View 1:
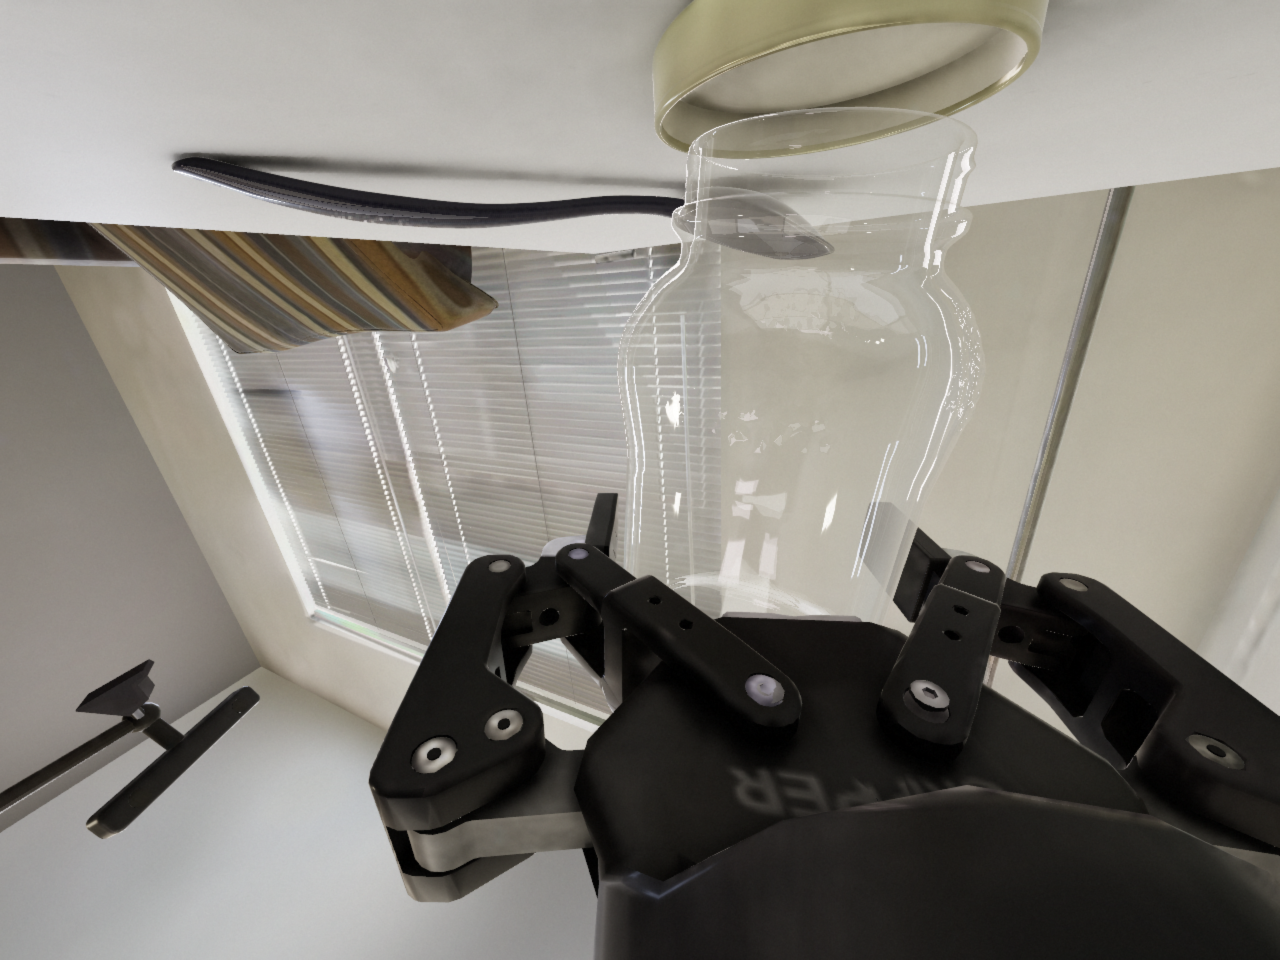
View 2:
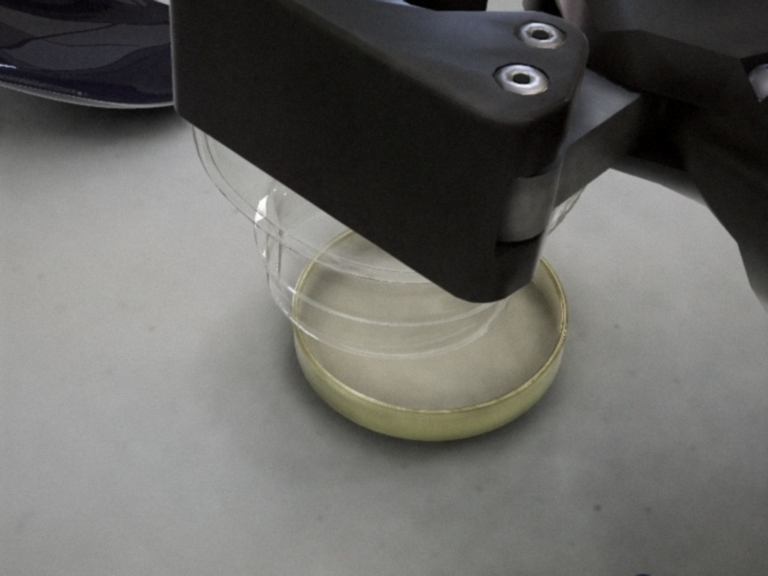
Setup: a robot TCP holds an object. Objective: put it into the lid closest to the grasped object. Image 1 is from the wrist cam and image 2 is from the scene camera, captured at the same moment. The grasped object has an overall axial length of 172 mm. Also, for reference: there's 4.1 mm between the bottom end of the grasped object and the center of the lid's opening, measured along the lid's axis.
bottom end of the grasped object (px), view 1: (821, 149)
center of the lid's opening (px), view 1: (821, 111)
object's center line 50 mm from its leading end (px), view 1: (782, 376)
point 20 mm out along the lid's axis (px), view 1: (814, 226)
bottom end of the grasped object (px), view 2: (389, 275)
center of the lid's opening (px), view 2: (429, 304)
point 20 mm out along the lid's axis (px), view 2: (432, 244)
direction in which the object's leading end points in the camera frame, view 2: [-0.07, 0.75, 0.66]
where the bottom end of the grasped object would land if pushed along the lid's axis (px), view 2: (389, 287)
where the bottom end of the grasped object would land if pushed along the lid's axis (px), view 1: (822, 127)

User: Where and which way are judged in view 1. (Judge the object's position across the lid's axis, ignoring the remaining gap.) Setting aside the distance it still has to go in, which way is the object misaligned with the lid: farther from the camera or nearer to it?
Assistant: Farther

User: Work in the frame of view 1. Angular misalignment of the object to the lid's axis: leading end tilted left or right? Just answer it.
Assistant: right

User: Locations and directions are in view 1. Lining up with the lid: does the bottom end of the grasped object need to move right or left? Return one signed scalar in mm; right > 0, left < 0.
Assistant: -0.5

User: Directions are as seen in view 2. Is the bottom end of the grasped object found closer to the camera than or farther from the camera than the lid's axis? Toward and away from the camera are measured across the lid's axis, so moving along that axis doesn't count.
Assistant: farther

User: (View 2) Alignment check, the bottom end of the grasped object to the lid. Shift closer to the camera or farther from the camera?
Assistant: closer
